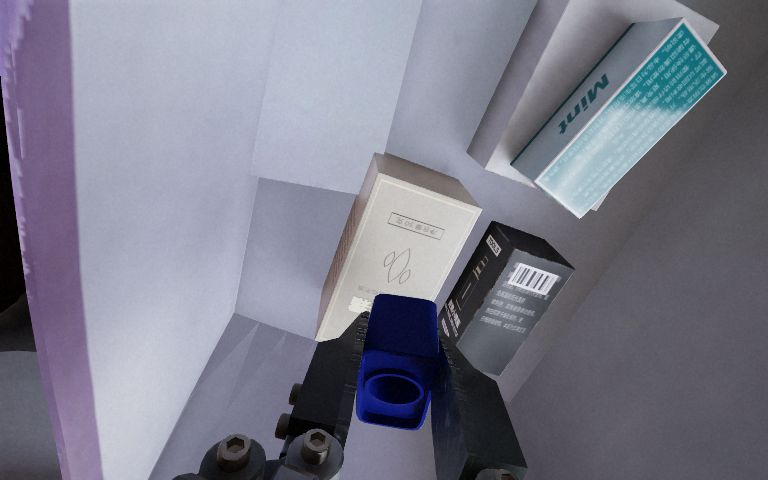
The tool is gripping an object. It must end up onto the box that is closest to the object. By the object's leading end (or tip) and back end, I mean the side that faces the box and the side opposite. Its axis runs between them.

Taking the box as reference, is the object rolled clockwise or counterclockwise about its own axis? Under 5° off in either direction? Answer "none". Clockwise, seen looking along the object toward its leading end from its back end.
Counterclockwise
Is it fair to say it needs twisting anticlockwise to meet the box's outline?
No
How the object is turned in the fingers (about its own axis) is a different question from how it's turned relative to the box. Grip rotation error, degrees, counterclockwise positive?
+7°
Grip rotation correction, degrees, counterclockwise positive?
-7°
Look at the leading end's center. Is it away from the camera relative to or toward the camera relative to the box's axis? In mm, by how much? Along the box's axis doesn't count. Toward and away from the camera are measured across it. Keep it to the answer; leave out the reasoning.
Away, 0.2 mm
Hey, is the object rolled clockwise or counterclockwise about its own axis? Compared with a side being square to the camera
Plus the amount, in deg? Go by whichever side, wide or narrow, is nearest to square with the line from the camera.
Clockwise, 1°
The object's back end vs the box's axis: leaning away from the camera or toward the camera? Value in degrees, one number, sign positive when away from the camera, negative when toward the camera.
+10
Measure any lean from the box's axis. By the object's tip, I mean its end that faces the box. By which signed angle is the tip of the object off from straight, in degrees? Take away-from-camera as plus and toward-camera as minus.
-10°
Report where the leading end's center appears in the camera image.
[400, 334]
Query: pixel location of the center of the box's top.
[392, 280]
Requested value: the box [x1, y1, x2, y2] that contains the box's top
[313, 172, 484, 361]
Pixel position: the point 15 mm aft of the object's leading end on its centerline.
[396, 368]
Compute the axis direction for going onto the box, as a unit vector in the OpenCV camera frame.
[-0.07, -0.45, 0.89]
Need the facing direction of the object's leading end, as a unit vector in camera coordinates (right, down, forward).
[0.13, -0.62, 0.77]
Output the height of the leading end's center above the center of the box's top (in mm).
37.6 mm
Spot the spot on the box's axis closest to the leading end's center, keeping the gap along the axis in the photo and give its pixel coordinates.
[401, 333]
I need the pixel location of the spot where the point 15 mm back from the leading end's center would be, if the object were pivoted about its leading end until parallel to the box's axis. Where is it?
[405, 363]
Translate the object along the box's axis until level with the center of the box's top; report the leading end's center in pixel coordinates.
[392, 280]
